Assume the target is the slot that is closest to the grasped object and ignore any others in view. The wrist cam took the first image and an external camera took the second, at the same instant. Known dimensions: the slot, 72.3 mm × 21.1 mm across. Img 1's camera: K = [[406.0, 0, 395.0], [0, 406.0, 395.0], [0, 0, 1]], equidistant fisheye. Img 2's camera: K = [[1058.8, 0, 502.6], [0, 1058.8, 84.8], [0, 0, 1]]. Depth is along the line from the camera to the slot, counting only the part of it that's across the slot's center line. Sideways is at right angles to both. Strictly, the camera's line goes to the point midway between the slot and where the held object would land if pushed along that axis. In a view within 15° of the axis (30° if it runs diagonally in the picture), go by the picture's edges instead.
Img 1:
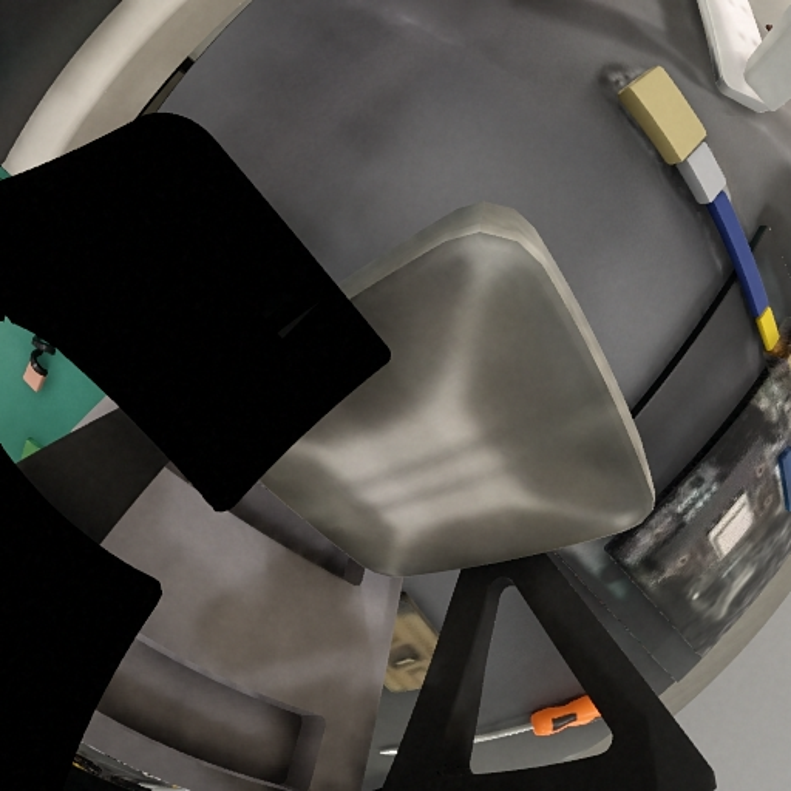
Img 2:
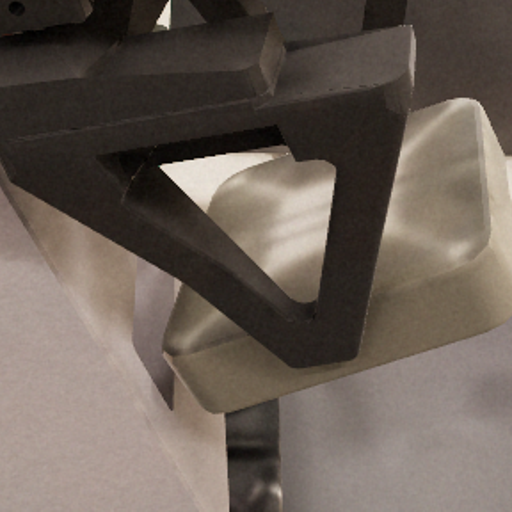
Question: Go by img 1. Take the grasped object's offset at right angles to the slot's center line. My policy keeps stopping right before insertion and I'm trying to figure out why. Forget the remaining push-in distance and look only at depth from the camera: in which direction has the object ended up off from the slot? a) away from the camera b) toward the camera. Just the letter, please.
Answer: a

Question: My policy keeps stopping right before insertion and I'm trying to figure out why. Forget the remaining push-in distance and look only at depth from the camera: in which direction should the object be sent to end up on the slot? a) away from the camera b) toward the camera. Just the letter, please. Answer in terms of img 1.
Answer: b

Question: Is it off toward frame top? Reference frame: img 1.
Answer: No

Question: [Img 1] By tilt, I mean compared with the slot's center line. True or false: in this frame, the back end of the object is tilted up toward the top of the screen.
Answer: False

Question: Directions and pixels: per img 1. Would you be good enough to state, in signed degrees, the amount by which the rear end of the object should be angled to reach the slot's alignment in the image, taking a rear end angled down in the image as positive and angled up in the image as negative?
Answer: -15°

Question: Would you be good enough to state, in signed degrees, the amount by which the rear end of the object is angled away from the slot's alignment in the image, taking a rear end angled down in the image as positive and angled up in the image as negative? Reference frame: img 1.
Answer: +15°
